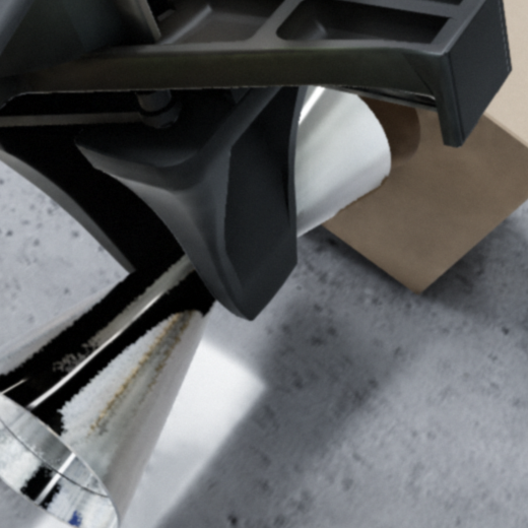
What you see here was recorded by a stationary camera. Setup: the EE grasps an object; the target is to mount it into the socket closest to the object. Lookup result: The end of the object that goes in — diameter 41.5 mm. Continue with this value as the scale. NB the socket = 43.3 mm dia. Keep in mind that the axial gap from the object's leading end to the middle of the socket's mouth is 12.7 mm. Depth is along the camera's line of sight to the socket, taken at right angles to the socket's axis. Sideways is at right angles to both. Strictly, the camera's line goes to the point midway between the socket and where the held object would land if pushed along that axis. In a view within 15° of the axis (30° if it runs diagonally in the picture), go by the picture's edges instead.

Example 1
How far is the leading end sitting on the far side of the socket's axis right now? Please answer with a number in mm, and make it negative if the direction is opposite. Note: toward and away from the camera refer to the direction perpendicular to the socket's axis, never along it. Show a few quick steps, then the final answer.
Leading end at (321, 133), socket at (346, 108)
Gap along the axis ≈ 12.7 mm
Pushed straight in, it lands at (344, 102)
Its miss has a component of 3.6 px nearer to the camera
Scale that way ≈ 2.37 px/mm
Offset = 3.6 / 2.37 = 1.5 mm
Answer: -1.5
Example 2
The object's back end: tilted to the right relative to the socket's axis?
no
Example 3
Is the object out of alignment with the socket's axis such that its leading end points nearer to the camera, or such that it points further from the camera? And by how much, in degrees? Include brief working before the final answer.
Leading end at (321, 133)
50 mm back along its center line: (208, 258)
If it were straight, that would be at (219, 271)
The difference has a component of 3.3 px nearer to the camera
At about 2.0 px/mm, that's 3.3 / 2.0 = 1.6 mm
Its back end leans asin(1.6 / 50) = 2° that way, so its leading end points further from the camera
Answer: 2° further
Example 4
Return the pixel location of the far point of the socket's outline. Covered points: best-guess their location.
(318, 147)
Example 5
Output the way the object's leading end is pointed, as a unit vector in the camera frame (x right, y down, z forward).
[0.53, -0.65, 0.54]
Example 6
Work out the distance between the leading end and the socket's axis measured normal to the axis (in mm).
2.1
